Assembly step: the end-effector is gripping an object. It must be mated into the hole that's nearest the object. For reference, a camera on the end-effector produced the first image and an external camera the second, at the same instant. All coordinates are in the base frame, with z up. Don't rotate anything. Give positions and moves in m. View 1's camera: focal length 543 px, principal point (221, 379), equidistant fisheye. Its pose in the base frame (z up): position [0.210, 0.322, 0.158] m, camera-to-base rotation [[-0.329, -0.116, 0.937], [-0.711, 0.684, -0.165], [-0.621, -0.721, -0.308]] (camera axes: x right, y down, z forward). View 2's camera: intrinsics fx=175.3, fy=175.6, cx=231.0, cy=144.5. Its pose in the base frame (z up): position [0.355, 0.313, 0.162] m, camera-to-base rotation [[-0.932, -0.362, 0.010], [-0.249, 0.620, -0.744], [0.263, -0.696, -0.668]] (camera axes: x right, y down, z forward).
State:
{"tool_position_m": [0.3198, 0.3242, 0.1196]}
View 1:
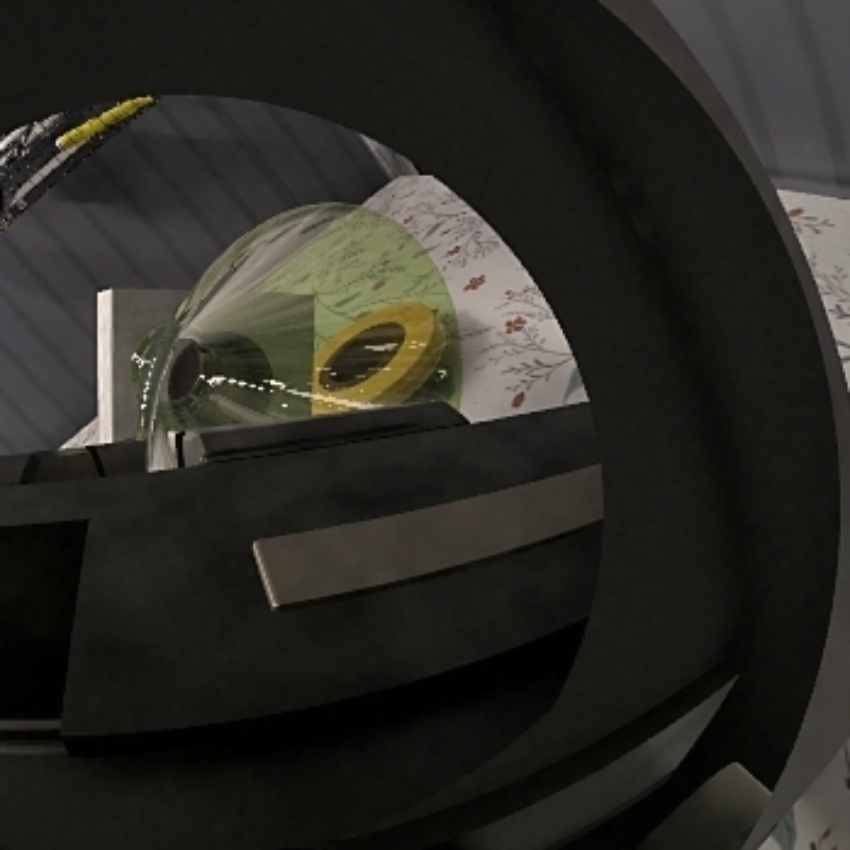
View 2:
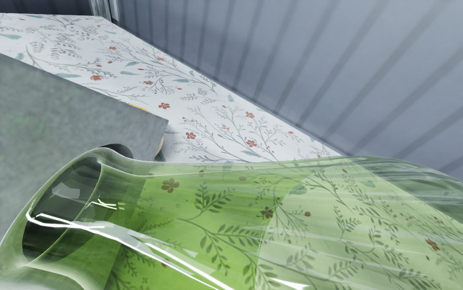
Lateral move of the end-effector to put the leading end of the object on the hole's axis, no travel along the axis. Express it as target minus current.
[0.0000, -0.0106, -0.0203]
